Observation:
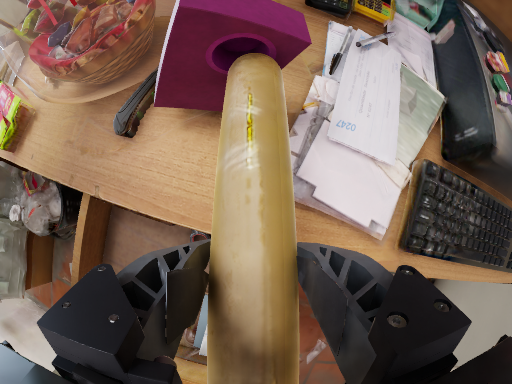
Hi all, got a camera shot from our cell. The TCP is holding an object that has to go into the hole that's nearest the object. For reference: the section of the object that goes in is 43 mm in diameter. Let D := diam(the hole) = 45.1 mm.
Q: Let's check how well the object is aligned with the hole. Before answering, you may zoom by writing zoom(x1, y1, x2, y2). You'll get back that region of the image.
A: zoom(140, 10, 390, 260)
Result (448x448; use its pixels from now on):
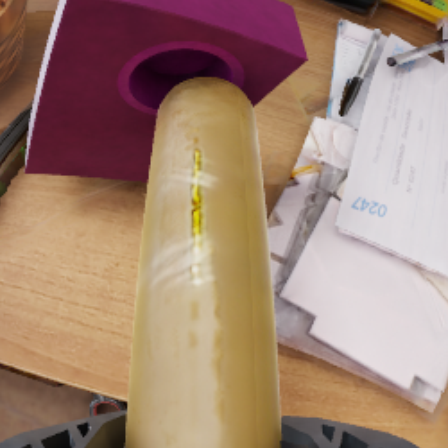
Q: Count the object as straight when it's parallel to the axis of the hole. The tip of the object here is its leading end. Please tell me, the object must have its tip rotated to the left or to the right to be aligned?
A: To the left.
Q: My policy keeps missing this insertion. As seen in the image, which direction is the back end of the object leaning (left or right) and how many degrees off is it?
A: Left, 4 degrees
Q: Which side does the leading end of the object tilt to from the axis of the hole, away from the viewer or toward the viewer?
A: Away
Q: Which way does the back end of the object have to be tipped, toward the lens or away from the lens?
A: Away from the lens
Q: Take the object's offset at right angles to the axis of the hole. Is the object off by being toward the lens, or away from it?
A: Away from the lens, 12.9 mm.
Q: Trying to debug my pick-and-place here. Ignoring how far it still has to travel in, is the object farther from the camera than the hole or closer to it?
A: Farther
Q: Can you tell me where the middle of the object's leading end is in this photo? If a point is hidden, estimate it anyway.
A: [206, 113]
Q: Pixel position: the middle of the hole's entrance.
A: [181, 83]
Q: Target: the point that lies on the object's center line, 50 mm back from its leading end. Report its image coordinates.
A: [205, 193]
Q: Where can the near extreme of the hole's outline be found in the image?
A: [176, 49]
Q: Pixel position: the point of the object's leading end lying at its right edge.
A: [251, 113]
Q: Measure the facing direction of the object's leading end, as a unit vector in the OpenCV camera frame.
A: [0.00, -0.92, 0.40]
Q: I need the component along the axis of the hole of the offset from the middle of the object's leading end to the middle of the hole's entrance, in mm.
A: 9.0 mm
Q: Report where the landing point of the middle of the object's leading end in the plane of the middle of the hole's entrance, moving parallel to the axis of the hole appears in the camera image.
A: [204, 98]
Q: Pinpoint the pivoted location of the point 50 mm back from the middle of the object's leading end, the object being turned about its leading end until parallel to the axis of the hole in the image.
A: [216, 215]
